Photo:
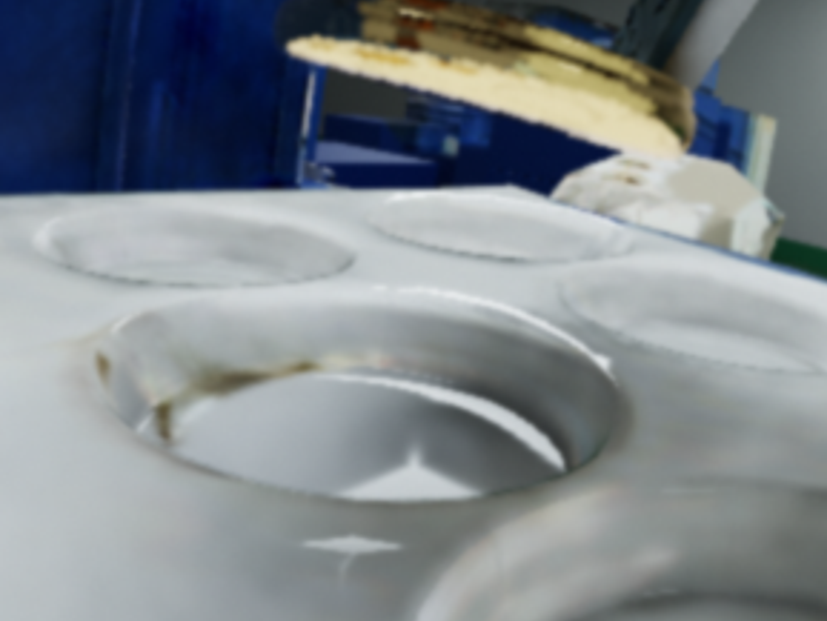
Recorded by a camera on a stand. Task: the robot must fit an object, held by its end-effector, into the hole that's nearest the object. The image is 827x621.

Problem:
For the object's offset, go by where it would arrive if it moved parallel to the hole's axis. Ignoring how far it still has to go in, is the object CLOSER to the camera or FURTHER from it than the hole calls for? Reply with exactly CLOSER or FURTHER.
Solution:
FURTHER

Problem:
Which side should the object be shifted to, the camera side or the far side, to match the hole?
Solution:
The camera side, 7.0 mm.

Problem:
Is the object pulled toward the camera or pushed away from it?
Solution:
pushed

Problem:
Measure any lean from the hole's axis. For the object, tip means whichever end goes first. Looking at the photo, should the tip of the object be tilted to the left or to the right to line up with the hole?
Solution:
To the right.

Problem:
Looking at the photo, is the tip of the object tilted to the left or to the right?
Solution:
To the left.

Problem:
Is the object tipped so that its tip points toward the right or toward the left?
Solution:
Its tip points toward the left.

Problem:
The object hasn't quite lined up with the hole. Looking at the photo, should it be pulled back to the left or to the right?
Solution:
It should be pulled back to the left.

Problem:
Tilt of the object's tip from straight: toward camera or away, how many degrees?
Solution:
Toward, 2°
